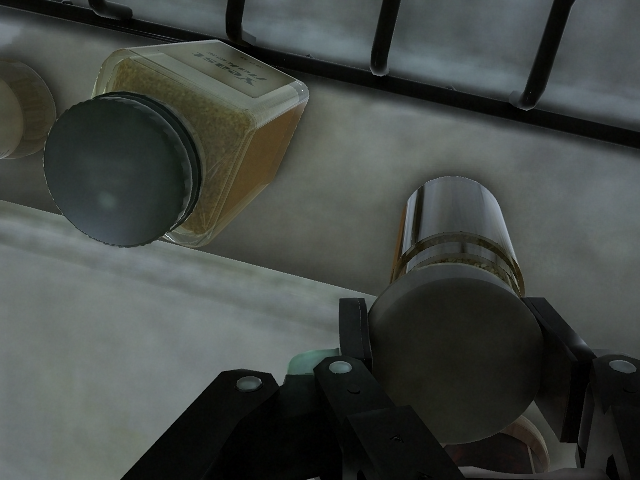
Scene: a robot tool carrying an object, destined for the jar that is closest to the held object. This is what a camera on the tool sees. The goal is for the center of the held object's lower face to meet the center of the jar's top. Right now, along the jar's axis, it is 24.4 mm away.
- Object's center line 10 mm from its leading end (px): [452, 359]
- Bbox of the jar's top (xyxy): [392, 252, 523, 367]

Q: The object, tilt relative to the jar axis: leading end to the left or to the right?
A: Left

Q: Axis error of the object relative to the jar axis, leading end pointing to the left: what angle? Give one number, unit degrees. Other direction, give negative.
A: +11
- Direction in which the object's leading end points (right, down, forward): [0.01, -0.23, 0.97]

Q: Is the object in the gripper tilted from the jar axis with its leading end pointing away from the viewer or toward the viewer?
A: Away

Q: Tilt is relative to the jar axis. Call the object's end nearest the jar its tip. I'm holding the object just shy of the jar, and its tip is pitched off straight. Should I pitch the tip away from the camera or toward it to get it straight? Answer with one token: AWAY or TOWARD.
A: TOWARD
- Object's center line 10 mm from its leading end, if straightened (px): [445, 363]
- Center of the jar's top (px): [456, 312]

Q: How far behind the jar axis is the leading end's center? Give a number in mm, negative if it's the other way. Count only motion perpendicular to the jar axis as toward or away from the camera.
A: -3.3
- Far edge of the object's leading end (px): [450, 418]
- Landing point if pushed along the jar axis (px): [444, 302]
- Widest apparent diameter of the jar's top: 132 px
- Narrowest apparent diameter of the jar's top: 113 px
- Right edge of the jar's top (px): [523, 311]
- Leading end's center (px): [445, 343]
